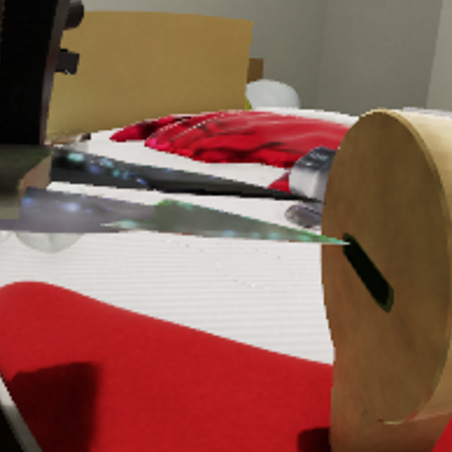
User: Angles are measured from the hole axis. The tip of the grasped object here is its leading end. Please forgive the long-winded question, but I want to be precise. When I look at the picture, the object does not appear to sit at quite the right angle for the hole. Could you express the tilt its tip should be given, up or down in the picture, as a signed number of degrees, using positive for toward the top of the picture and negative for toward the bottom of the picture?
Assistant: +9.5°
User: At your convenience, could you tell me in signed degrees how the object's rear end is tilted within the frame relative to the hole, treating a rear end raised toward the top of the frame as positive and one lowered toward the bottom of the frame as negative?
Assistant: +9.5°
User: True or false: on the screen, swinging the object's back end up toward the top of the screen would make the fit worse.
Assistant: True
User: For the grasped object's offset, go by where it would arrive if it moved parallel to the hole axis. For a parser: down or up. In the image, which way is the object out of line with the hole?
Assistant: up
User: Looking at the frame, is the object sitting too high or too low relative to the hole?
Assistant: Too high
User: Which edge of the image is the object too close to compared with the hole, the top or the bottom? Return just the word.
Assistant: top
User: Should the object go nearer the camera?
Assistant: No
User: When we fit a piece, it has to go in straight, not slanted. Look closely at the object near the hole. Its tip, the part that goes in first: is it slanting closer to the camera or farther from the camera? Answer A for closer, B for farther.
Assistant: B
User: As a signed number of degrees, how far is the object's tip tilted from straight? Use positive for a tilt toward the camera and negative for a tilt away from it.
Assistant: -7.6°
